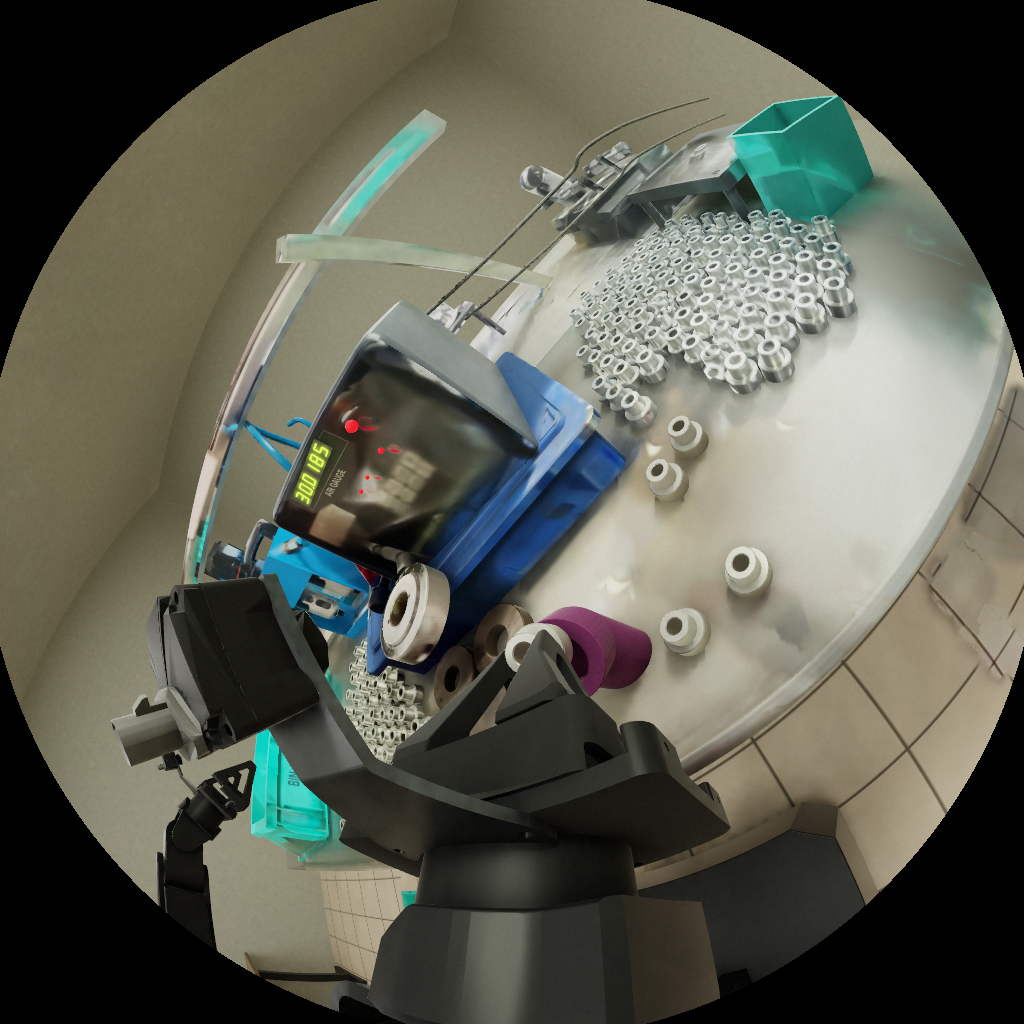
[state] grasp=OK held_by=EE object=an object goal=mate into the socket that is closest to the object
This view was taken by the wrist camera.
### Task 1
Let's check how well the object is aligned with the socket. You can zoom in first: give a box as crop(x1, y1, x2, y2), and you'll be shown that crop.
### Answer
crop(480, 560, 650, 730)
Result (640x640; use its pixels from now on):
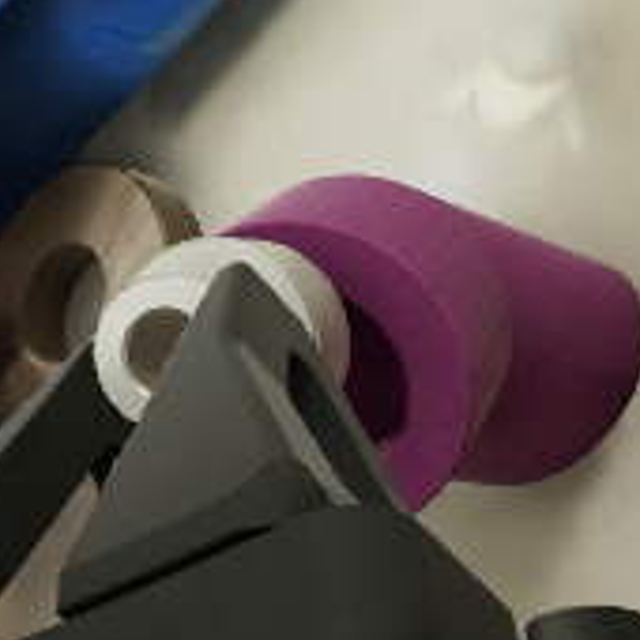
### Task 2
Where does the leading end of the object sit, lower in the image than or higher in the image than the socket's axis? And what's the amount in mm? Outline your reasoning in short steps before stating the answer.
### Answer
Leading end at [246, 345], socket at [298, 388]
Gap along the axis ≈ 7.1 mm
Pushed straight in, it lands at [265, 329]
Its miss has a component of 54.6 px toward the top of the picture
Scale that way ≈ 6.5 px/mm
Offset = 54.6 / 6.5 = 8.4 mm
Answer: Higher, 8.4 mm
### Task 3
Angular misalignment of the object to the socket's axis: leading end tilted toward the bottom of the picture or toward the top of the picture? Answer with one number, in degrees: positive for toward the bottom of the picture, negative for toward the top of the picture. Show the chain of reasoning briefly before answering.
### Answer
Leading end at [246, 345]
20 mm back along its center line: [185, 351]
If it were straight, that would be at [187, 396]
The difference has a component of 41.8 px toward the top of the picture
At about 7.38 px/mm, that's 41.8 / 7.38 = 5.7 mm
Its tail end leans asin(5.7 / 20) = 17° that way, so its leading end points toward the bottom of the picture
Answer: 17
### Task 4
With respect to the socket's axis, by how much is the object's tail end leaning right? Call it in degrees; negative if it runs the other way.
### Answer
-2
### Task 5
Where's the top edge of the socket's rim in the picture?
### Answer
[301, 282]
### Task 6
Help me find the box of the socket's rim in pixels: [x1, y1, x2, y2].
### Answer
[194, 282, 408, 489]
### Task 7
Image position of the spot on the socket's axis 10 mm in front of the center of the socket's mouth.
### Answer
[273, 414]
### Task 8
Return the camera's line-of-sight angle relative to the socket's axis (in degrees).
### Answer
29 degrees
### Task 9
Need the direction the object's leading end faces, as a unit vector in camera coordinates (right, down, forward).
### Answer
[0.46, 0.30, 0.84]
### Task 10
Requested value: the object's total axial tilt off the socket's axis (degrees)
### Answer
17 degrees
